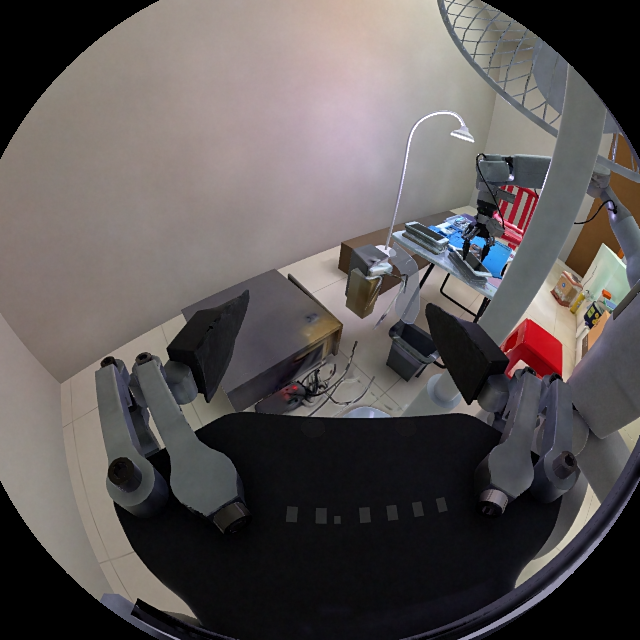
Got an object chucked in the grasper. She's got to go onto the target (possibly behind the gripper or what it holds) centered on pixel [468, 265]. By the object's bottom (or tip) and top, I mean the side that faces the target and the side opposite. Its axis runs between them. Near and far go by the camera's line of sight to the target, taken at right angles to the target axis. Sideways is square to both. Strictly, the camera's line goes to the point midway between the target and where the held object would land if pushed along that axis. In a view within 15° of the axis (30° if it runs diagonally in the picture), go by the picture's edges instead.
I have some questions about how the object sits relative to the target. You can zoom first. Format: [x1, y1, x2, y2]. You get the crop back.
[420, 220, 520, 320]
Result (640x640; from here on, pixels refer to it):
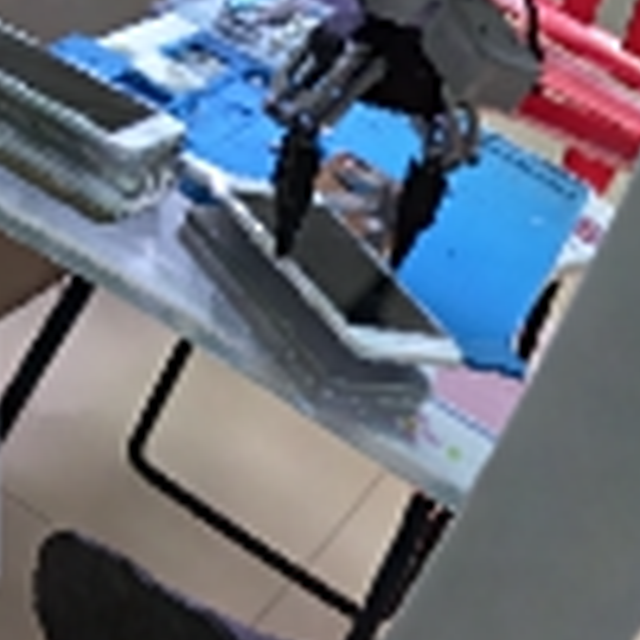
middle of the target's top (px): x=310, y=289
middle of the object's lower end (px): x=330, y=271
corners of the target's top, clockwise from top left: x=185, y=201, x=290, y=216, x=440, y=388, x=332, y=377
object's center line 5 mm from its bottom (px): x=334, y=263
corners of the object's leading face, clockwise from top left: x=200, y=182, x=308, y=198, x=465, y=371, x=355, y=359
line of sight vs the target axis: 67.3°
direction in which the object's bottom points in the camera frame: [-0.07, 0.70, 0.71]
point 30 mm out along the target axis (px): x=332, y=240
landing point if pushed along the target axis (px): x=320, y=293
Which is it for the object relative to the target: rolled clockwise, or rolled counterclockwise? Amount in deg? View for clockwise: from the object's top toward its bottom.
counterclockwise, 0.4°
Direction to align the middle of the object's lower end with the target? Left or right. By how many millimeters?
Unclear from this view: probably between 9 mm left and 5 mm right. I'd look again from closer, or from another side.
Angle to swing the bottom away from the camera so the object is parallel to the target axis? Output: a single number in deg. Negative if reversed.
0.3
